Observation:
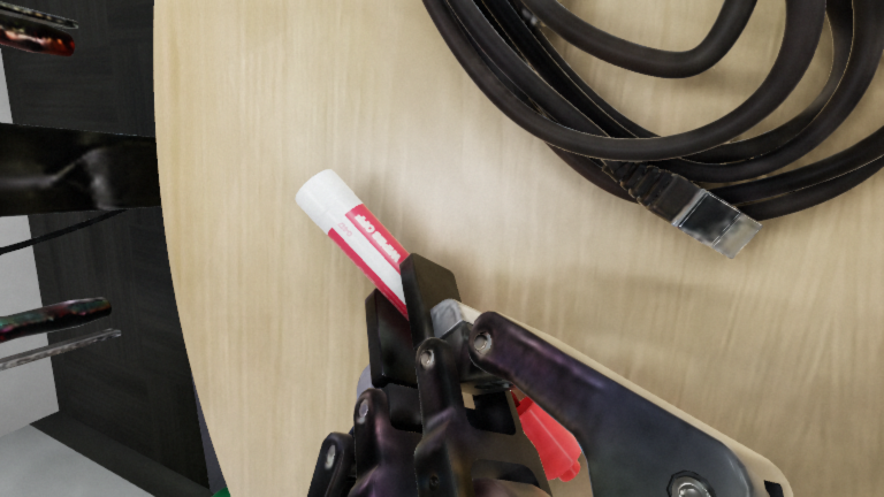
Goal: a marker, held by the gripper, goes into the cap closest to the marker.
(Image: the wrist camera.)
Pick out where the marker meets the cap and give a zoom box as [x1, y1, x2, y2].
[460, 360, 580, 480]
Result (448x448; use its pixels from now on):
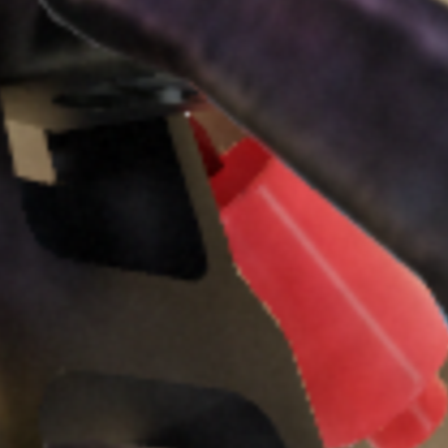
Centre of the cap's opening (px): (223, 182)
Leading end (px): (214, 168)
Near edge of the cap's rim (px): (236, 198)
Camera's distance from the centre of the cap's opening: 16.1 cm
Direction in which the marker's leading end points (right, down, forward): [0.68, 0.73, 0.02]
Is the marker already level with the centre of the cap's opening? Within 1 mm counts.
Yes
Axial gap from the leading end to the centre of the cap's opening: 0.9 mm
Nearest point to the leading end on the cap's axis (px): (217, 175)
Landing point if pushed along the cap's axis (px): (220, 175)
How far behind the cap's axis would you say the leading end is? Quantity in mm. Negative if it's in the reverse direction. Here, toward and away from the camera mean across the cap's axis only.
2.5
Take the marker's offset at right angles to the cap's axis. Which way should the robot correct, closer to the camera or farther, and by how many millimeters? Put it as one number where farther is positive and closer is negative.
-2.5 mm
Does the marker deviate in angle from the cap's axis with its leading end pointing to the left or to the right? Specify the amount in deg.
Right, 4 deg
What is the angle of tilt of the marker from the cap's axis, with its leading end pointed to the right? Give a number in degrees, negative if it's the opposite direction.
4
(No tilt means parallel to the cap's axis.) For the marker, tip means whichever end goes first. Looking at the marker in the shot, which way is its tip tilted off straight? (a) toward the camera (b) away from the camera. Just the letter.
b
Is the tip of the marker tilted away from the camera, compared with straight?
Yes
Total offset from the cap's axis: 2.5 mm
